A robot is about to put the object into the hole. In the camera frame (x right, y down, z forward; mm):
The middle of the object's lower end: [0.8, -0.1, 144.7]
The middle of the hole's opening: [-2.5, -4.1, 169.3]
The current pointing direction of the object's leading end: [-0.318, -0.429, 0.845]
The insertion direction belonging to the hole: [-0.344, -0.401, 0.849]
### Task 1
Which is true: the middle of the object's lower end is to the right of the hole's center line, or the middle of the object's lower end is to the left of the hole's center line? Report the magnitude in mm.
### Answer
Left, 5 mm

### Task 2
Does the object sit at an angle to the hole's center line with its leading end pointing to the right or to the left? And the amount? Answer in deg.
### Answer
Right, 2 deg

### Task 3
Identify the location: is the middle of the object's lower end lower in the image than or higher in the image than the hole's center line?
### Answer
Higher

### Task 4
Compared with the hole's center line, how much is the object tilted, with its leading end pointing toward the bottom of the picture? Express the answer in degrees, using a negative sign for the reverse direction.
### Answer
-2
